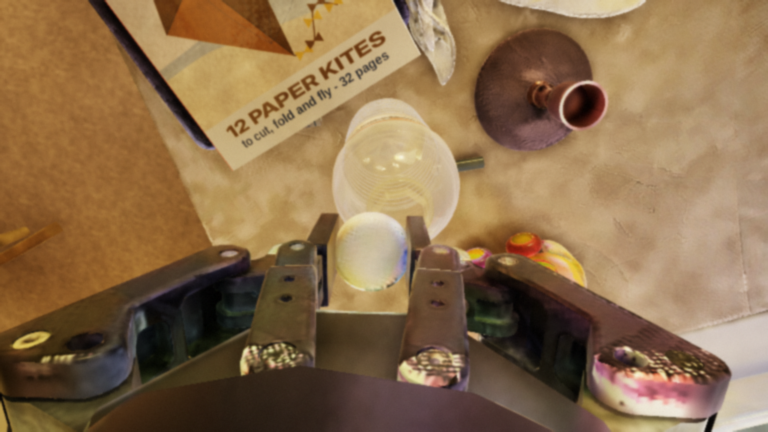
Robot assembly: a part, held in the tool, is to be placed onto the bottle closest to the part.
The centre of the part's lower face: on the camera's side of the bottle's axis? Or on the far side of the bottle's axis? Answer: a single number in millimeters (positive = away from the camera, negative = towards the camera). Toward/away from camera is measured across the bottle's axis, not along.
6.3
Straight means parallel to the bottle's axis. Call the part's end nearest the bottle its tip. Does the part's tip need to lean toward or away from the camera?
It needs to lean toward the camera.
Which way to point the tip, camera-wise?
Toward the camera.
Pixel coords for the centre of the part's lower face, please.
(371,248)
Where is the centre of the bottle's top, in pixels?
(401,219)
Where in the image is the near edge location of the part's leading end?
(368,211)
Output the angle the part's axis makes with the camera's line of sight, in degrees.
17 degrees
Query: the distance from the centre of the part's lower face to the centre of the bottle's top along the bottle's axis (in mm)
10.9 mm
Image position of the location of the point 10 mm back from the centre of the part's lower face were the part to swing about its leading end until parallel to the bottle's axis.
(372,259)
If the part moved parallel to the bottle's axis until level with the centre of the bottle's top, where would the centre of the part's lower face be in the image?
(371,236)
